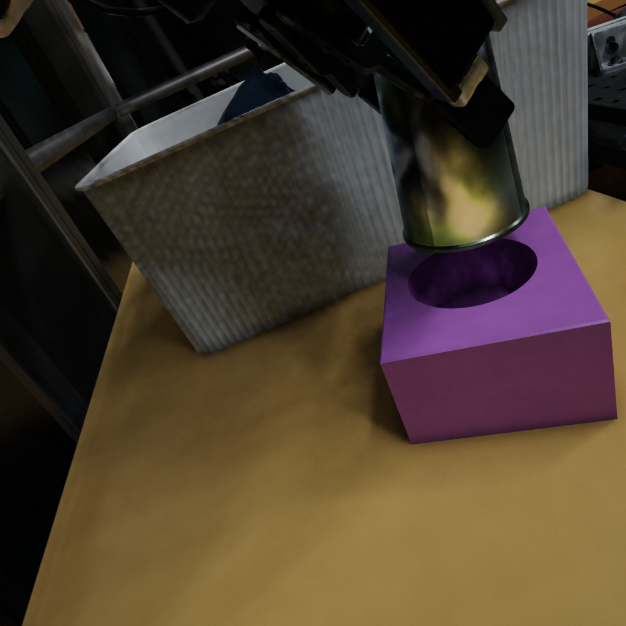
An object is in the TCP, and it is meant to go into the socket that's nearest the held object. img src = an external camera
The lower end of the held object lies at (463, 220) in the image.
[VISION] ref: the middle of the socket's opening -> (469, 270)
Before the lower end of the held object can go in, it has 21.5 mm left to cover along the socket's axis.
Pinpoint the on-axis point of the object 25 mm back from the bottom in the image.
(454, 177)
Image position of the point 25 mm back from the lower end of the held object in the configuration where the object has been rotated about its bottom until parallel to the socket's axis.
(453, 177)
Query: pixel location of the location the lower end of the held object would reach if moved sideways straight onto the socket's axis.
(461, 236)
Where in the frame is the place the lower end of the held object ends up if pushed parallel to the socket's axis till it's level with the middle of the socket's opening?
(471, 253)
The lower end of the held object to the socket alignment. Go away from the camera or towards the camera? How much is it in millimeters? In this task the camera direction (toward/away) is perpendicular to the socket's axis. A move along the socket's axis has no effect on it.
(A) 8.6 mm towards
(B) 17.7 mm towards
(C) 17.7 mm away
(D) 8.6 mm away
B
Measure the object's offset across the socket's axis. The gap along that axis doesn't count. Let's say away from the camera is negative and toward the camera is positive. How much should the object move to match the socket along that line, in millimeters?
+17.7 mm
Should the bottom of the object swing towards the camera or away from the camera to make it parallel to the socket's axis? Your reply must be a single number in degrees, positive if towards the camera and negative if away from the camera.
1
